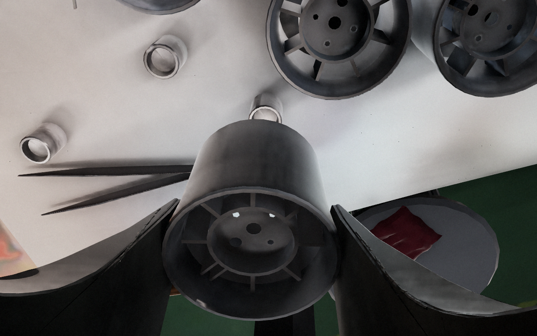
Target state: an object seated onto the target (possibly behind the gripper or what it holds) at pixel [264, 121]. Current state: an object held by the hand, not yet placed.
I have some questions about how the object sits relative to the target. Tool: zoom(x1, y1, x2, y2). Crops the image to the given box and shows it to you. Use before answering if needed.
zoom(140, 40, 420, 320)
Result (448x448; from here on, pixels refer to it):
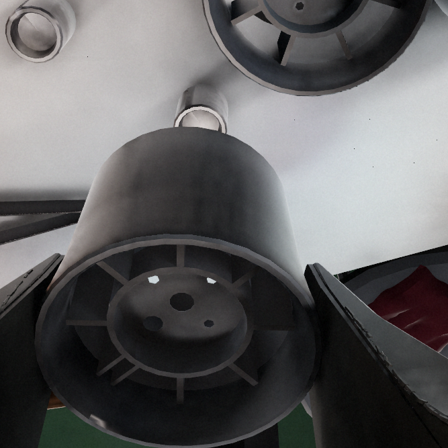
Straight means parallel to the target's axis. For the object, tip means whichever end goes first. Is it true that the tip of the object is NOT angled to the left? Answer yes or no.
no
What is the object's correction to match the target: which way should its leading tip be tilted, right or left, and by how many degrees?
Right, 2 degrees
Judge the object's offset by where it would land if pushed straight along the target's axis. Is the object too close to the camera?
No.
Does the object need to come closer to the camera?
Yes.
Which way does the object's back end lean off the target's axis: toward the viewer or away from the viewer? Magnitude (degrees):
0°
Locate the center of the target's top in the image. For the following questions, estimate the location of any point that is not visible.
[199, 130]
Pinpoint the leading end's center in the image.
[187, 217]
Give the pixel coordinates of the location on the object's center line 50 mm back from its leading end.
[178, 355]
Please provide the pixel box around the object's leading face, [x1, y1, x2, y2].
[87, 126, 287, 294]
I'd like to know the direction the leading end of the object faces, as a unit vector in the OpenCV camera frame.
[0.01, -0.52, 0.85]
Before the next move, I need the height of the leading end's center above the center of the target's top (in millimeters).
51.0 mm
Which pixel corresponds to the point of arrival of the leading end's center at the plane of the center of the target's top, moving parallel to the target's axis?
[198, 135]
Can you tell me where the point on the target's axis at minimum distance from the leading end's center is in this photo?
[189, 211]
